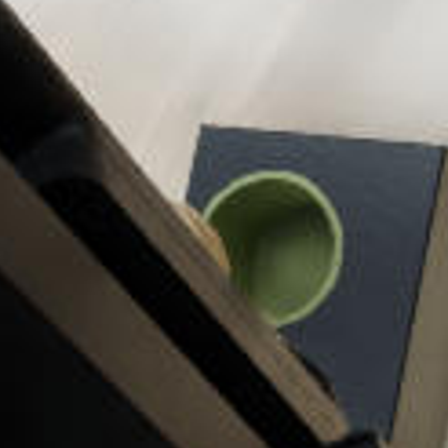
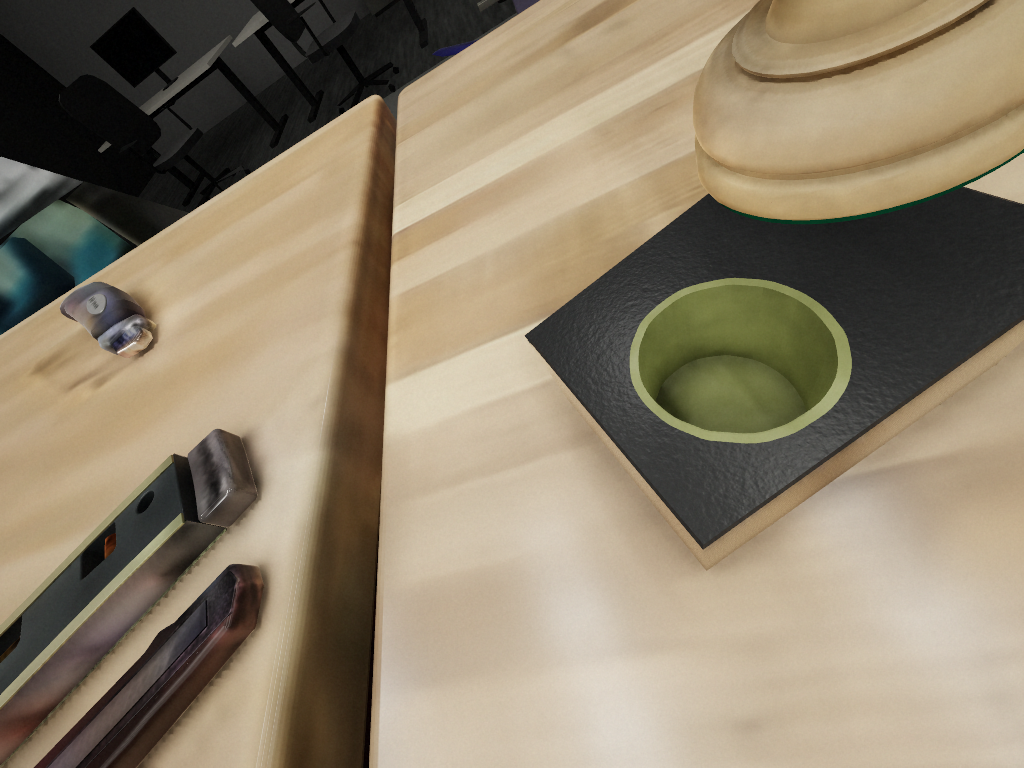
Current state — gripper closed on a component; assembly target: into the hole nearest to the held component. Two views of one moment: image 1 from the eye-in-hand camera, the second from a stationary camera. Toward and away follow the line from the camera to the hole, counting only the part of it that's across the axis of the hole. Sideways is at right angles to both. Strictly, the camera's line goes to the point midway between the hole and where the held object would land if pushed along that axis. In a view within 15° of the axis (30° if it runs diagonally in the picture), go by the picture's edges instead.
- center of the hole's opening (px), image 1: [264, 249]
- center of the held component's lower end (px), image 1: [157, 278]
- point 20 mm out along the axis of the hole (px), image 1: [222, 233]
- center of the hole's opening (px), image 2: [727, 352]
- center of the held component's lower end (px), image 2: [850, 120]
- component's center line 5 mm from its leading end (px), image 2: [855, 73]
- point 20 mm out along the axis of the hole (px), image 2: [731, 280]
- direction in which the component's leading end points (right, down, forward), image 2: [0.52, 0.46, 0.72]
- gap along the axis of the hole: 37 mm
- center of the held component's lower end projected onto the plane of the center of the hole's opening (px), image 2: [795, 320]
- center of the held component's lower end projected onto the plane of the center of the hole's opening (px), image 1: [241, 300]

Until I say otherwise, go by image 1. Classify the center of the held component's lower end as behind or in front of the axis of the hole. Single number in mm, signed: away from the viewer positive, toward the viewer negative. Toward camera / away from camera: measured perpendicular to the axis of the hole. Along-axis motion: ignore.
2

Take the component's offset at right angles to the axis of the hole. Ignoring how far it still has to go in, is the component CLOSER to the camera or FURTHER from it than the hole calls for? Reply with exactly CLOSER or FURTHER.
FURTHER

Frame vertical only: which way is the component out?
Toward the bottom

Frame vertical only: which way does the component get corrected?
Toward the top

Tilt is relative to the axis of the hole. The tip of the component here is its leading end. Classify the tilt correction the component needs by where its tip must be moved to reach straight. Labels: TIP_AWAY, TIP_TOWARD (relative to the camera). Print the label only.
TIP_TOWARD

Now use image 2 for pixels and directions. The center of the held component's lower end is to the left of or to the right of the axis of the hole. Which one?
right
